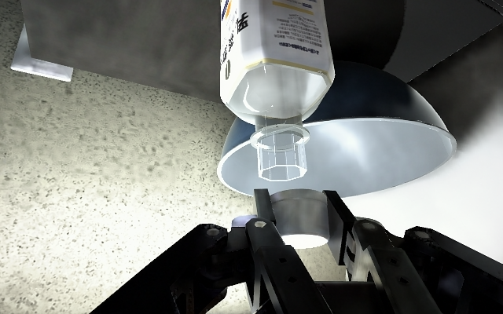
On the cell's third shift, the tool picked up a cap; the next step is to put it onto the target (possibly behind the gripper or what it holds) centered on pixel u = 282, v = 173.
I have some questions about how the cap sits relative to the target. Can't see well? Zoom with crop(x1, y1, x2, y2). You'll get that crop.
crop(250, 130, 360, 240)
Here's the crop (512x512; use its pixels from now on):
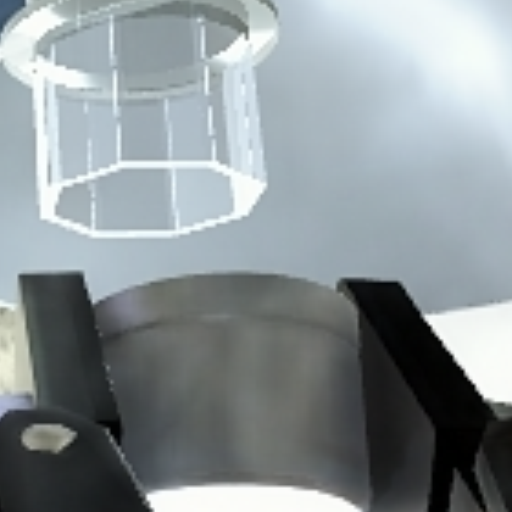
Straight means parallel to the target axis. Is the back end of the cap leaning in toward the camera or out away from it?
toward
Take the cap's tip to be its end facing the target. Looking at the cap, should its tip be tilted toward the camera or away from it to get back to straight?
toward
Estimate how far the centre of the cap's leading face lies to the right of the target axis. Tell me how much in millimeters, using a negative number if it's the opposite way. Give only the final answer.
+6.0
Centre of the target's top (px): (150, 202)
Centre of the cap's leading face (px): (213, 326)
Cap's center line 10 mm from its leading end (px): (219, 413)
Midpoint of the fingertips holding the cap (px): (201, 353)
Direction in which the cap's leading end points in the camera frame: [0.00, -0.87, 0.49]
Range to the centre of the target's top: 17.1 cm
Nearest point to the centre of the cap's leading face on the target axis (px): (159, 325)
